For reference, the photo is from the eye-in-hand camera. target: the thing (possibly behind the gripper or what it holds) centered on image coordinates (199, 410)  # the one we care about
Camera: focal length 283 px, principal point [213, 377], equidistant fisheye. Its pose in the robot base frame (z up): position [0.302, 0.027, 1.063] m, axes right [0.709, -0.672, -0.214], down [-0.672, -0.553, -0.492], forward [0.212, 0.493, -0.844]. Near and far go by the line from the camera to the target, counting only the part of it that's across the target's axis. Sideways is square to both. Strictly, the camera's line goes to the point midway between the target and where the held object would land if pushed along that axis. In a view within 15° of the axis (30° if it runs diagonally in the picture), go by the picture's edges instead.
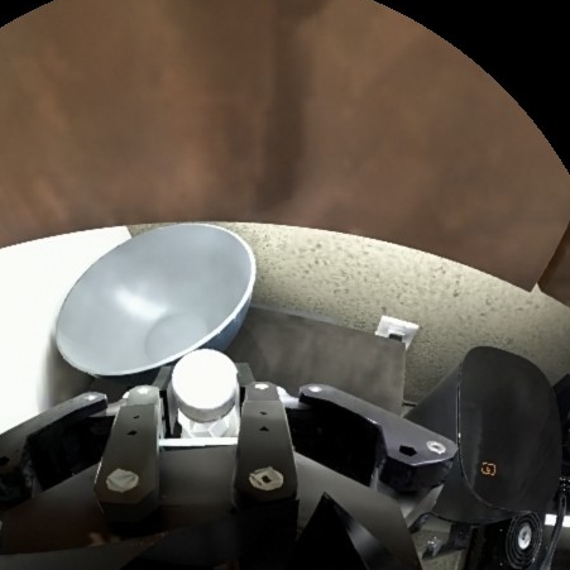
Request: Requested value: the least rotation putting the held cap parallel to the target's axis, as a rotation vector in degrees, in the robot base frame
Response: [-15, -2, 0]
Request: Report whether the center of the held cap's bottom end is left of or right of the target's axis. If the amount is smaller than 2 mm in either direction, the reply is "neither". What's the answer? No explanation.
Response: Right
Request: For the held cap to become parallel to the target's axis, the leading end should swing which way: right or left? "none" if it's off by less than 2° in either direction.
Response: Right
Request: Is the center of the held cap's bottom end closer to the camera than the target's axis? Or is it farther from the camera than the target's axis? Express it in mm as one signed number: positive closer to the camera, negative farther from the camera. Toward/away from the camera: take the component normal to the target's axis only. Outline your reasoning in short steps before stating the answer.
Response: Leading end at [206, 394], target at [199, 410]
Gap along the axis ≈ 8.4 mm
Pushed straight on, it lands at [209, 401]
Its miss has a component of 2.9 px farther from the camera
Scale that way ≈ 1.64 px/mm
Offset = 2.9 / 1.64 = 1.8 mm
Answer: -1.8
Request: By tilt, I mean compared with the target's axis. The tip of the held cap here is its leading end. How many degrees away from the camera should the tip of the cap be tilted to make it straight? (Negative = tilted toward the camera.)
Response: -14°
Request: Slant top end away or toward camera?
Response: away
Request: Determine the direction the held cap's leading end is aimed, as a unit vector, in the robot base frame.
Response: [-0.04, 0.25, -0.97]
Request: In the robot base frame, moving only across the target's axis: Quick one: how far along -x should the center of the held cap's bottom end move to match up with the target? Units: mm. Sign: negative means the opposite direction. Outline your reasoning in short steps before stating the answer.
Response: Move right ≈ -7.1 mm, along [0.97, -0.26, 0.00]
Move farther from the camera ≈ -1.7 mm, along [0.26, 0.97, 0.00]
x: -7.1 × 0.97 + -1.7 × 0.26 = -7.3 mm
Answer: 7.3
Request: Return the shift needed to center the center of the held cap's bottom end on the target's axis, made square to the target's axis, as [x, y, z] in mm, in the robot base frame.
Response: [-7.3, 0.2, 0.0]
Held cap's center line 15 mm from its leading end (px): [205, 384]
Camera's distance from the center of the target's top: 15.2 cm
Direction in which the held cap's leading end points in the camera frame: [0.01, 0.36, 0.93]
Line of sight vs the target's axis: 28°
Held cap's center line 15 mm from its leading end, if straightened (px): [198, 380]
